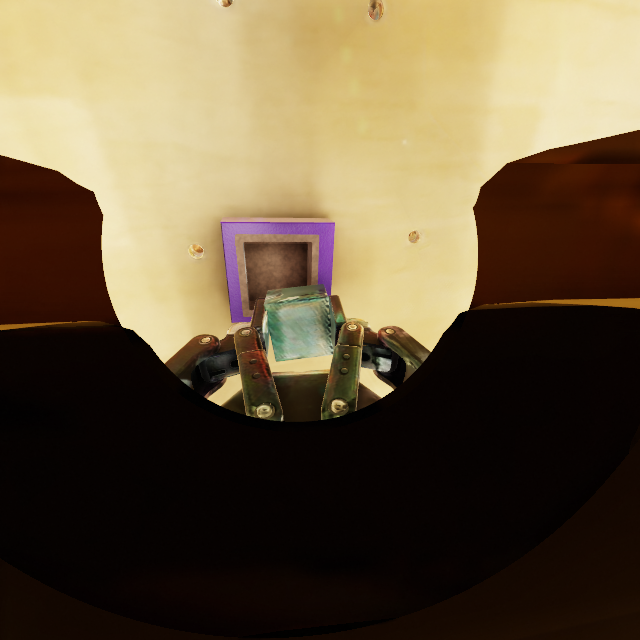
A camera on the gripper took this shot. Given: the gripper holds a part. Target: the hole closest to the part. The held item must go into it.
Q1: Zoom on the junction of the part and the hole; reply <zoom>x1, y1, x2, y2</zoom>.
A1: <zoom>170, 190, 410, 430</zoom>
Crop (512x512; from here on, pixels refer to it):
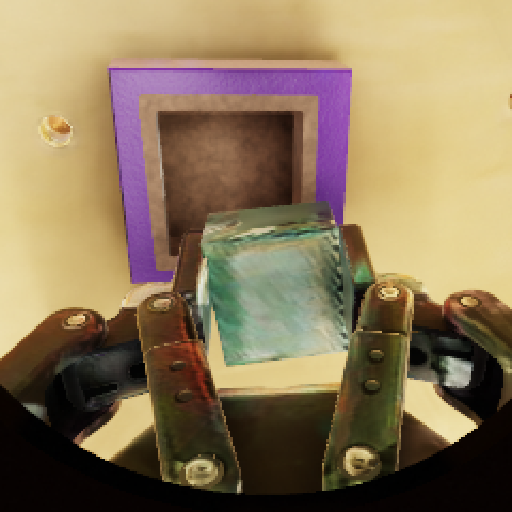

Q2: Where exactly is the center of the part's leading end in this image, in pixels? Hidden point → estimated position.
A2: [276, 263]

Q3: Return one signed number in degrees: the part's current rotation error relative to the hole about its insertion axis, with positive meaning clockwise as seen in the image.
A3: -8

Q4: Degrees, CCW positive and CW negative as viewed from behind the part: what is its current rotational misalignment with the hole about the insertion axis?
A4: 8°

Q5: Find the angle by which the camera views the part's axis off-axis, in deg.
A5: 24 degrees

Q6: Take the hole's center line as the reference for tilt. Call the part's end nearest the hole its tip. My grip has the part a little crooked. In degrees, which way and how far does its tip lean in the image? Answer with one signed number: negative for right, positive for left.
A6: -7°

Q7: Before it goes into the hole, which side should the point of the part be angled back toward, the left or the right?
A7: It should be angled back toward the left.

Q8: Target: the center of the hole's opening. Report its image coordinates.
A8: [233, 185]

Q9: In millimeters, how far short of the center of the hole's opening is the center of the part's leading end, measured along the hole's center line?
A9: 6.6 mm

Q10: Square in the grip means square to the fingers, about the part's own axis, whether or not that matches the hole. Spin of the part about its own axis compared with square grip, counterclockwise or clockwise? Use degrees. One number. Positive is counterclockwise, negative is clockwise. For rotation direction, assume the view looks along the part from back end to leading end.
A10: 6

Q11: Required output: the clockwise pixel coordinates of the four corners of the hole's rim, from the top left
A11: [155, 111], [303, 109], [300, 250], [166, 257]

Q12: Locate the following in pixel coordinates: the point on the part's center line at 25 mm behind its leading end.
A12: [277, 298]

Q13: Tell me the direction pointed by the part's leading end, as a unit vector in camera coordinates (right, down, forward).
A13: [-0.08, -0.42, 0.90]

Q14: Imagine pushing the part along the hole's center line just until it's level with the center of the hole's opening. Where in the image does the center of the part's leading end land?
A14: [273, 255]

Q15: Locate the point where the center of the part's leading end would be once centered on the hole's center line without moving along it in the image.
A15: [234, 192]

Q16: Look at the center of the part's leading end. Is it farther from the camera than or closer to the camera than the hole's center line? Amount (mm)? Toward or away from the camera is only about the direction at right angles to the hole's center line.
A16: Farther, 27.2 mm

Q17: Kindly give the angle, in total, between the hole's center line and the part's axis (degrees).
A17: 8 degrees
